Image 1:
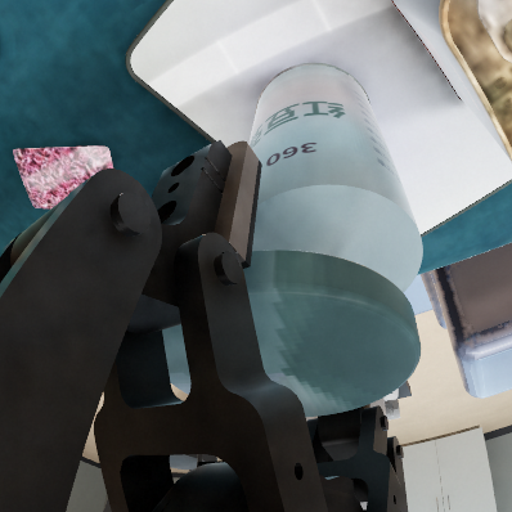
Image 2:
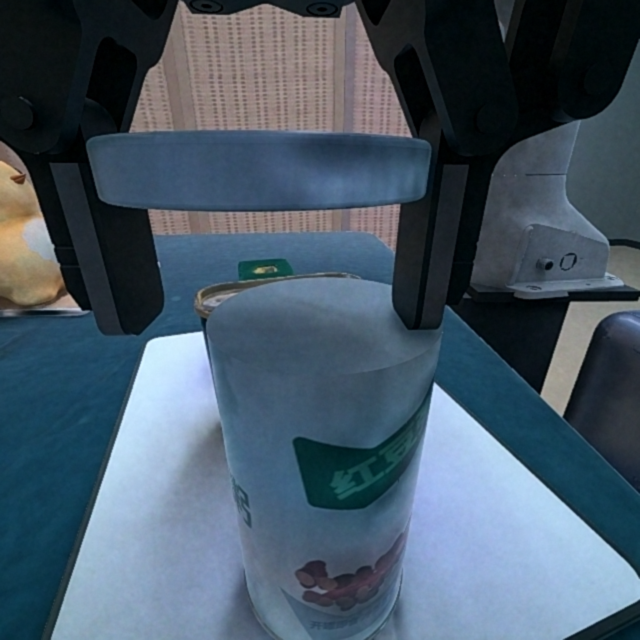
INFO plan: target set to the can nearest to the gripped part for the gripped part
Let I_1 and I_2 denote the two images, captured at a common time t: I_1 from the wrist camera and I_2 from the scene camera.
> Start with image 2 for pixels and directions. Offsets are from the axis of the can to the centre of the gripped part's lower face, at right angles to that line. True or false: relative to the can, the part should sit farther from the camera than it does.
True
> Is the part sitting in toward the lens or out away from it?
in
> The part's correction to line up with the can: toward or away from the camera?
Away
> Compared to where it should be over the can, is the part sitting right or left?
left
